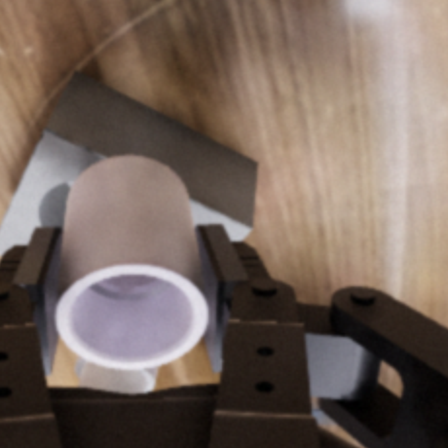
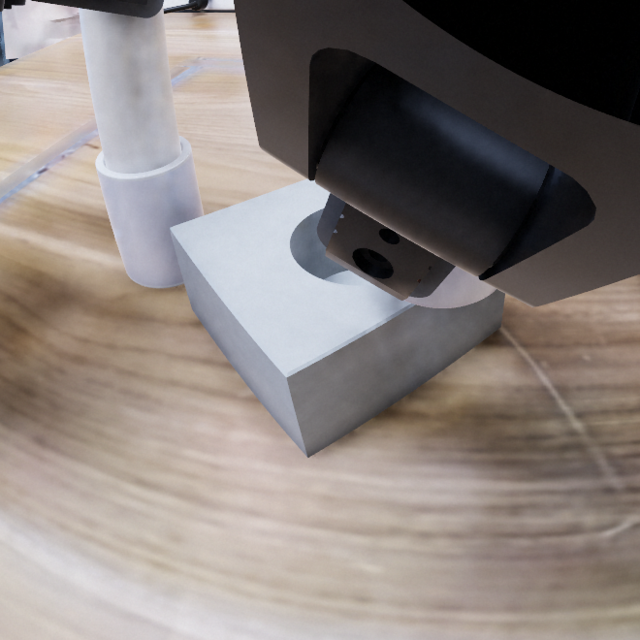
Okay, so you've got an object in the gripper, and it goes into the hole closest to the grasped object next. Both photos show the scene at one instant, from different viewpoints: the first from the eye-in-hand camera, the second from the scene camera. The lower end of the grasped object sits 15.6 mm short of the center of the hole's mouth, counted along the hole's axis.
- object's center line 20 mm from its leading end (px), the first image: [129, 253]
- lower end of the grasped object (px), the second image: [437, 244]
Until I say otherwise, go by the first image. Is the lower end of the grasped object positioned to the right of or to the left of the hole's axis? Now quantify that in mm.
right, 7 mm
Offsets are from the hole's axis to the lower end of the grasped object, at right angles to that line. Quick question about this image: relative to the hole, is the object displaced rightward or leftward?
It's displaced rightward.
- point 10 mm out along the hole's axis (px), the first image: [88, 248]
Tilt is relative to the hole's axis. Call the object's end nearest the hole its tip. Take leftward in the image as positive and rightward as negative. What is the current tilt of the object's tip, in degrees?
10°
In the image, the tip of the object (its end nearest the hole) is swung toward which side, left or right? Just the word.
left
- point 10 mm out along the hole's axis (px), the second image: [360, 207]
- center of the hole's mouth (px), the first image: [96, 225]
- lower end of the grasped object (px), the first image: [128, 207]
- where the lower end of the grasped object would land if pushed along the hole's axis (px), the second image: [435, 296]
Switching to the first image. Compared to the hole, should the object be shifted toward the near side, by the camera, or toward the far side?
Toward the far side, 29 mm.
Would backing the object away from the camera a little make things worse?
No
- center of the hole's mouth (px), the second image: [362, 238]
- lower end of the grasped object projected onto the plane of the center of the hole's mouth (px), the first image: [139, 170]
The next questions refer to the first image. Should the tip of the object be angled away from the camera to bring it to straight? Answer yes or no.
no
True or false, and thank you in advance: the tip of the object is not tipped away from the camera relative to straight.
False
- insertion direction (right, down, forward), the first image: [0.20, -0.63, 0.75]
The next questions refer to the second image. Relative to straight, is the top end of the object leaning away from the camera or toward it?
It leans 16 degrees toward the camera.
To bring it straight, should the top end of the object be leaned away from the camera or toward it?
Lean it 16 degrees away from the camera.
